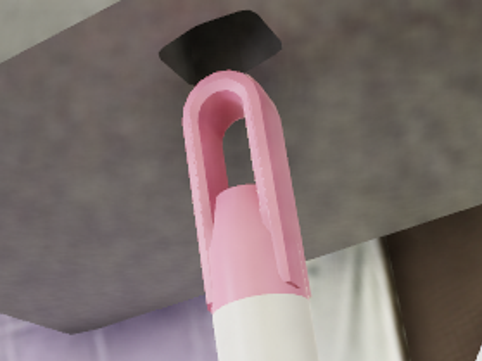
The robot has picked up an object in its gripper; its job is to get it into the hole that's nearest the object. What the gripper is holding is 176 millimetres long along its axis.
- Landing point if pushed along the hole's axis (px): (222, 63)
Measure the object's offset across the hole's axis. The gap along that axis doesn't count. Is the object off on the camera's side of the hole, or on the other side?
the other side
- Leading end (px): (225, 84)
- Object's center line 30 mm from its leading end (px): (257, 289)
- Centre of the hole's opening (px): (220, 50)
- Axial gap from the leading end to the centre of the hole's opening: 3 mm
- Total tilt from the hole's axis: 0 degrees
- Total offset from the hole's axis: 3 mm
